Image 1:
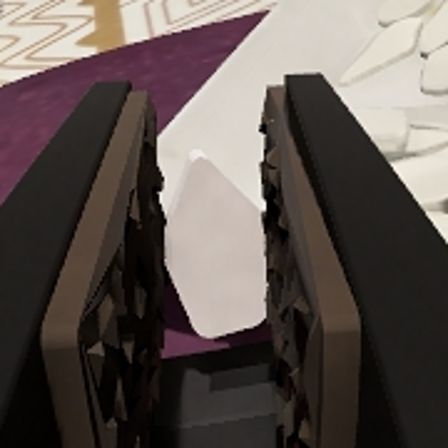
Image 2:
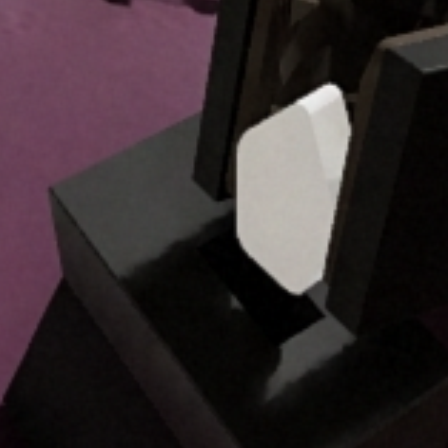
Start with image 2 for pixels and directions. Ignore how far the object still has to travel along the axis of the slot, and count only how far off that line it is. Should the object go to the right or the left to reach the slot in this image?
The left
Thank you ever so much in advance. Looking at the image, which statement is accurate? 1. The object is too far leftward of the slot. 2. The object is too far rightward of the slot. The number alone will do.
2
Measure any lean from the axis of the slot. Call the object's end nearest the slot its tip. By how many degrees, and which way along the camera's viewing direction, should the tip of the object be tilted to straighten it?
7° away from the camera
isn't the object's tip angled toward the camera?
yes
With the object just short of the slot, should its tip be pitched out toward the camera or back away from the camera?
Back away from the camera
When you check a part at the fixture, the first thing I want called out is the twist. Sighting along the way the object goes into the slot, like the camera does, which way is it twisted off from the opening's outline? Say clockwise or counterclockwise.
counterclockwise
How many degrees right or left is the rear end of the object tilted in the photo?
6° right.
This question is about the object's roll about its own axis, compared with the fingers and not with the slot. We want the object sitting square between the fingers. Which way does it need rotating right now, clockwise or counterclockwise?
It needs rotating clockwise, by 9°.
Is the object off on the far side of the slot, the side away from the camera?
No
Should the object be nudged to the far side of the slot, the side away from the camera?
Yes
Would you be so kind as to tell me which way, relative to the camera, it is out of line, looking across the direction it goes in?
Toward the camera
